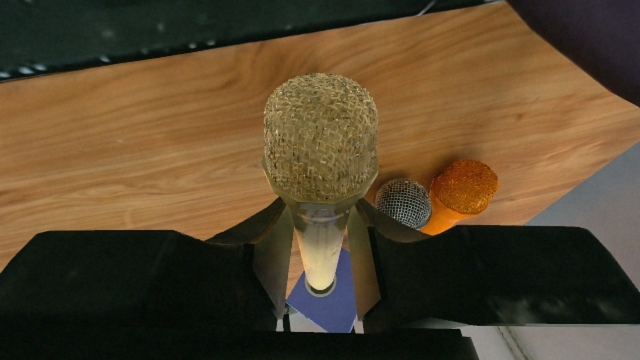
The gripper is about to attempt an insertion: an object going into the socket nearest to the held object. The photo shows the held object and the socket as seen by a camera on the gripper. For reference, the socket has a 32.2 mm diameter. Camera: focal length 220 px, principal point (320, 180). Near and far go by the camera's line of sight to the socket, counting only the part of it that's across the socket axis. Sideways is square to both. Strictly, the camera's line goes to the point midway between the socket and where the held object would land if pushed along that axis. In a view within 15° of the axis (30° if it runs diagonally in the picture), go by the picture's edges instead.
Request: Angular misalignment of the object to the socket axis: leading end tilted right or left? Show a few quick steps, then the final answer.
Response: Leading end at (320, 278)
50 mm back along its center line: (320, 265)
If it were straight, that would be at (314, 265)
The difference has a component of 5.0 px right
At about 1.02 px/mm, that's 5.0 / 1.02 = 4.9 mm
Its back end leans asin(4.9 / 50) = 6° that way, so its leading end points left
=> left
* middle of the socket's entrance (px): (320, 279)
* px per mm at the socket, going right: 0.9
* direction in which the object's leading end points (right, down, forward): [0.00, 0.62, 0.79]
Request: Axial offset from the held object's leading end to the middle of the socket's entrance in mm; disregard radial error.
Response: Can't tell exactly when looking along the axis: probably 0 to 11 mm. A side view would help.
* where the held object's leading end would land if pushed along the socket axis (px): (320, 278)
